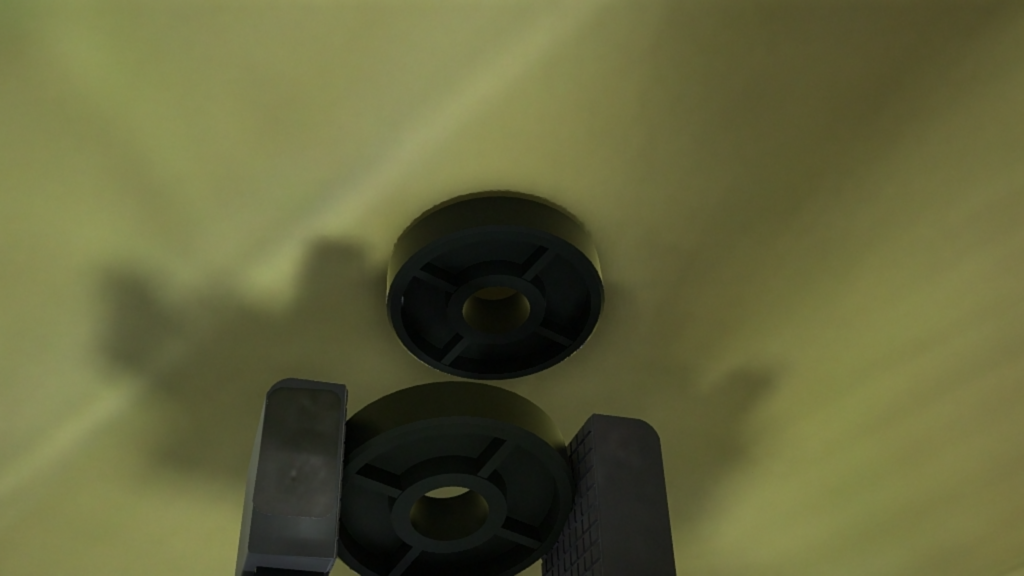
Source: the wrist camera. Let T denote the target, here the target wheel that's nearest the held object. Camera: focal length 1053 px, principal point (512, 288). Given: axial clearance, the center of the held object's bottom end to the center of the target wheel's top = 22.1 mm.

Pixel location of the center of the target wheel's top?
(496, 310)
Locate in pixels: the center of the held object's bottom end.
(445, 471)
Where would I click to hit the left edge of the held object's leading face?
(320, 484)
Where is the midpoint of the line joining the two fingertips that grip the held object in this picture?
(450, 455)
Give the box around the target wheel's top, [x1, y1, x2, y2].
[387, 228, 604, 382]
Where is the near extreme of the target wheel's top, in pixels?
(494, 226)
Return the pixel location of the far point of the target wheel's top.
(497, 383)
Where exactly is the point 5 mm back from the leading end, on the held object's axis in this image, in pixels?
(448, 506)
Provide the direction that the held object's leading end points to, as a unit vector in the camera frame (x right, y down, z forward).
[-0.12, -0.59, 0.80]
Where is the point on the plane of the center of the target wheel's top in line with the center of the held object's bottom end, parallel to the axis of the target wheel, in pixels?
(442, 325)
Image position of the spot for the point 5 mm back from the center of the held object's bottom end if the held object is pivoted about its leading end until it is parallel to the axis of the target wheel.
(445, 510)
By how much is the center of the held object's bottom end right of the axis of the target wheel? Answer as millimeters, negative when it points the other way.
-6.8
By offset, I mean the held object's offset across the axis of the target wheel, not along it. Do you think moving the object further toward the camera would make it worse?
No
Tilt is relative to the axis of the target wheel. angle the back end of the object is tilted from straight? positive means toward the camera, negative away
+7.4°
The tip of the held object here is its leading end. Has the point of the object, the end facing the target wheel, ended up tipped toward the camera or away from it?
Away from it
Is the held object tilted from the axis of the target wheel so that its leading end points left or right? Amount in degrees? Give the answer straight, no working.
3.7° left
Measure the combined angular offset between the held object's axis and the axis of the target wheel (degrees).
8.3
